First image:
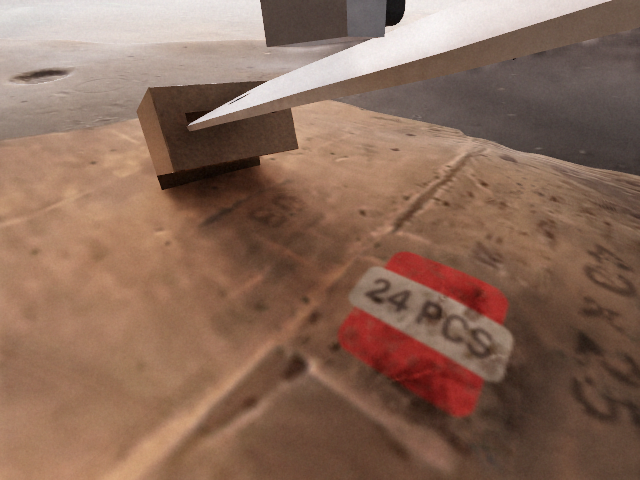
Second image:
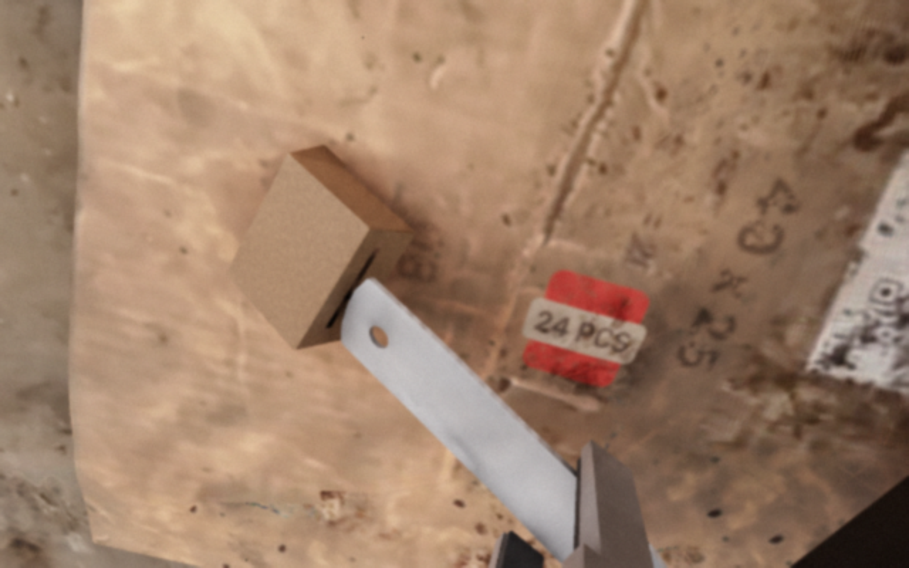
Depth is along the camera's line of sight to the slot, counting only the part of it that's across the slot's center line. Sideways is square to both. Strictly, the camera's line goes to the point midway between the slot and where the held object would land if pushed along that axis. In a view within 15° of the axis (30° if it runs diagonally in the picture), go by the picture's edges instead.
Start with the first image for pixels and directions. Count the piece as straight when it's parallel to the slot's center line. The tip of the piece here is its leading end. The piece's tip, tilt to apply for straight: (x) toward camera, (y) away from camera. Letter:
x

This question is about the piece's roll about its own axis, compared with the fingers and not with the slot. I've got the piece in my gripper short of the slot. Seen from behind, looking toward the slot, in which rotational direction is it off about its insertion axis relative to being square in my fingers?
Counter-clockwise

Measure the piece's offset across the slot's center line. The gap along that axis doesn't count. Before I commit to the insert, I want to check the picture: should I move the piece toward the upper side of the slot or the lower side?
Move it toward the lower side in the picture.

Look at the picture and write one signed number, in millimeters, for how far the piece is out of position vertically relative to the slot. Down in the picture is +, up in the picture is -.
-2.9 mm

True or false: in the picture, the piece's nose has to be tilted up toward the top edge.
False

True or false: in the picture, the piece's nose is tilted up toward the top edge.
True

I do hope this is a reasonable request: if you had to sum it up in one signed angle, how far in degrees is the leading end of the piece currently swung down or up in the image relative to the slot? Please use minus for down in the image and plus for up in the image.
+4°

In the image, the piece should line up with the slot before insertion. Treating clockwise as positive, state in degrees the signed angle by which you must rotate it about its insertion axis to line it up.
+20°

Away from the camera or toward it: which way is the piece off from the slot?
toward

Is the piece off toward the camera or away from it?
toward

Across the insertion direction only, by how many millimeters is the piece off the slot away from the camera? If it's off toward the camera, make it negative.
-2.6 mm
